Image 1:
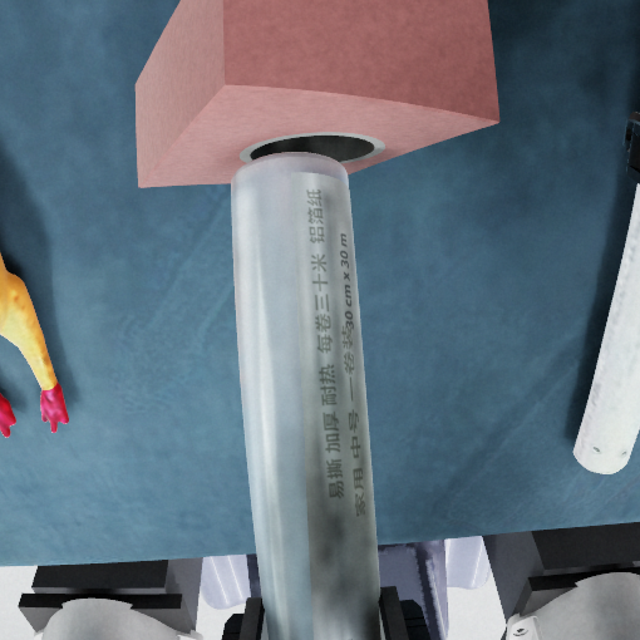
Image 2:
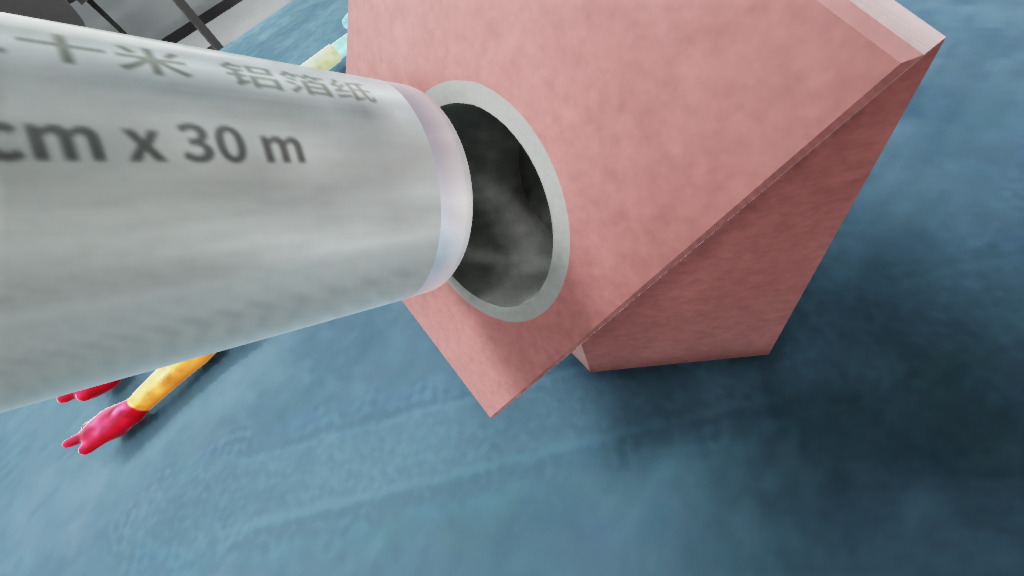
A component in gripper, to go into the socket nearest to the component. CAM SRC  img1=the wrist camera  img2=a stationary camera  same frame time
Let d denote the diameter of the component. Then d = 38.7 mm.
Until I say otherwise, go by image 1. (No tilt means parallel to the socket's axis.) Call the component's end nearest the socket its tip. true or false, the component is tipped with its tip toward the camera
false

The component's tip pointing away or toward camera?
away

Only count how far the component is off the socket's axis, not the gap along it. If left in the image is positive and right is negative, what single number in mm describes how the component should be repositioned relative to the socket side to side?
-8.2 mm

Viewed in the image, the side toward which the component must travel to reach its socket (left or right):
Right

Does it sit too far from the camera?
No.

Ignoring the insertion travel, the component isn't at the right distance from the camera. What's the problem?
It's too close to the camera.
